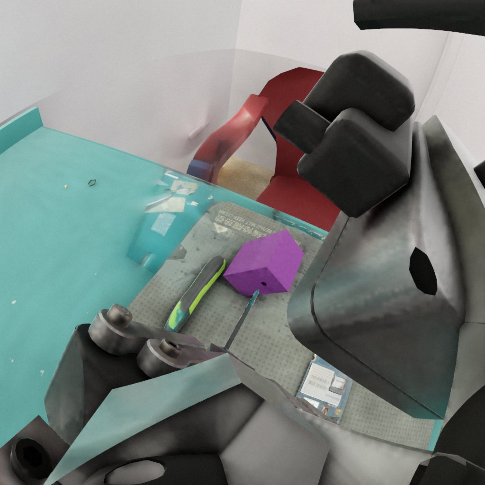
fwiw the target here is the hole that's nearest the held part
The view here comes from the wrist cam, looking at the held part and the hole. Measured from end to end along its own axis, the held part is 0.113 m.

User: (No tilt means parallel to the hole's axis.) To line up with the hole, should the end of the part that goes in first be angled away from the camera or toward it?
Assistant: toward
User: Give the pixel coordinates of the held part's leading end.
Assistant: (258, 289)
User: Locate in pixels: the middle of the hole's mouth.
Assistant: (263, 283)
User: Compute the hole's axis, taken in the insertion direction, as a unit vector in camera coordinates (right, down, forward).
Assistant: [0.44, -0.67, 0.60]
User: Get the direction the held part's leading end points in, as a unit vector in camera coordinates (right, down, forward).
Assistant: [0.40, -0.55, 0.73]
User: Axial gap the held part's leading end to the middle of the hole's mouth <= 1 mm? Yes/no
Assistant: No
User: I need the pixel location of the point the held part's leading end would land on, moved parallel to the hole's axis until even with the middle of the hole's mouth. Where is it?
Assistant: (261, 283)
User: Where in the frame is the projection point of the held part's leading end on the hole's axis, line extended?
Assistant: (260, 289)
